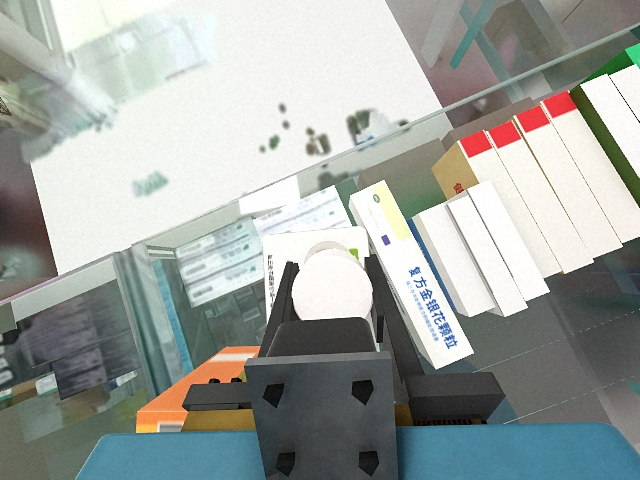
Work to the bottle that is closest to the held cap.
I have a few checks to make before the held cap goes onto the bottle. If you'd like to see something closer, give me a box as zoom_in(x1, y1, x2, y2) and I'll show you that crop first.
zoom_in(270, 240, 370, 340)
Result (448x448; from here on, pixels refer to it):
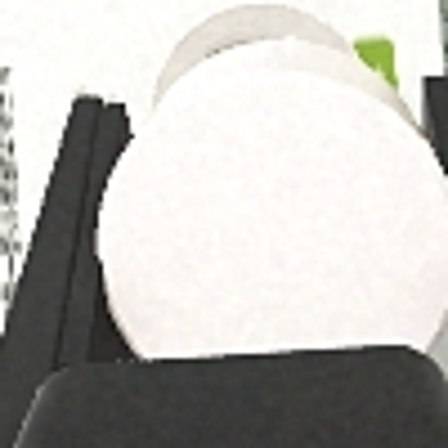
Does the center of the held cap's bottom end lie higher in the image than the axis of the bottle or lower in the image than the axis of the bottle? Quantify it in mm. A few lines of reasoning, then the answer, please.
Leading end at (282, 187), bottle at (254, 113)
Gap along the axis ≈ 20.7 mm
Pushed straight on, it lands at (285, 177)
Its miss has a component of 63.7 px down in the image
Scale that way ≈ 6.48 px/mm
Offset = 63.7 / 6.48 = 9.8 mm
So: 9.8 mm lower
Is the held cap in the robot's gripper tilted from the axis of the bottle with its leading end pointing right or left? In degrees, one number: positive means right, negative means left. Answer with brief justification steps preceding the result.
Leading end at (282, 187)
20 mm back along its center line: (278, 234)
If it were straight, that would be at (277, 200)
The difference has a component of 0.8 px right
At about 8.64 px/mm, that's 0.8 / 8.64 = 0.1 mm
Its back end leans asin(0.1 / 20) = 0° that way
So: 0
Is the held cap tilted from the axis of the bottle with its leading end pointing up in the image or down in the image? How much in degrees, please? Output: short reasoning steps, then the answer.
Leading end at (282, 187)
20 mm back along its center line: (278, 234)
If it were straight, that would be at (277, 200)
The difference has a component of 34.2 px down in the image
At about 8.78 px/mm, that's 34.2 / 8.78 = 3.9 mm
Its back end leans asin(3.9 / 20) = 11° that way, so its leading end points up in the image
So: 11° up
